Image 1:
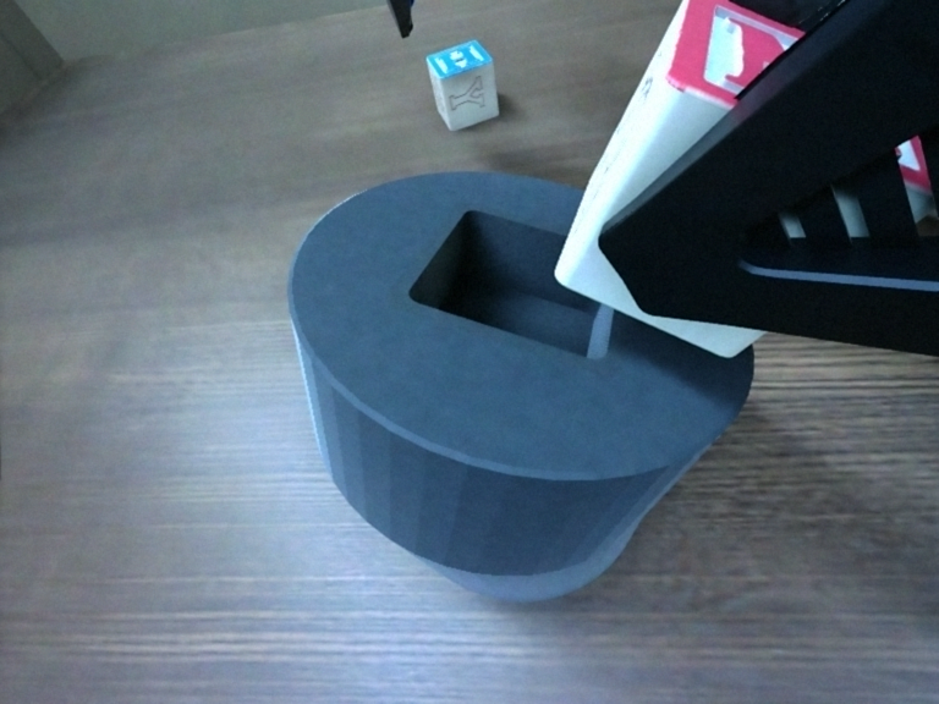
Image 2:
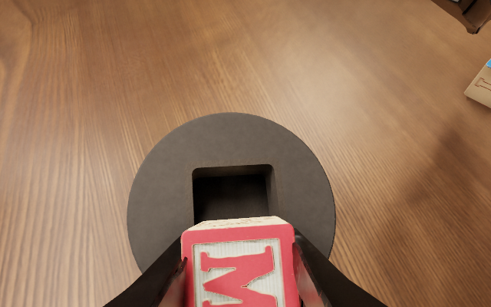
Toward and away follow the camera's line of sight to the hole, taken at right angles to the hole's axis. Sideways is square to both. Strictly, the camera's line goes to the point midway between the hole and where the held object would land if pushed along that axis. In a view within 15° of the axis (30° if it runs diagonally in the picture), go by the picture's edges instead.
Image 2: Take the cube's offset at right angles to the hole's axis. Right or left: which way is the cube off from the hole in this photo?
It's off to the right.
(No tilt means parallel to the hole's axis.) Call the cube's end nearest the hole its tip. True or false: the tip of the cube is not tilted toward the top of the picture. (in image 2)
False
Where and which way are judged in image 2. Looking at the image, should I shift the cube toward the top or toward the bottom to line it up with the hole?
Shift it toward the top of the image.
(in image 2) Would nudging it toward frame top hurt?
No
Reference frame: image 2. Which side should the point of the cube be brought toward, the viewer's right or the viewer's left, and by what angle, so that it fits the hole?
The viewer's left, 9°
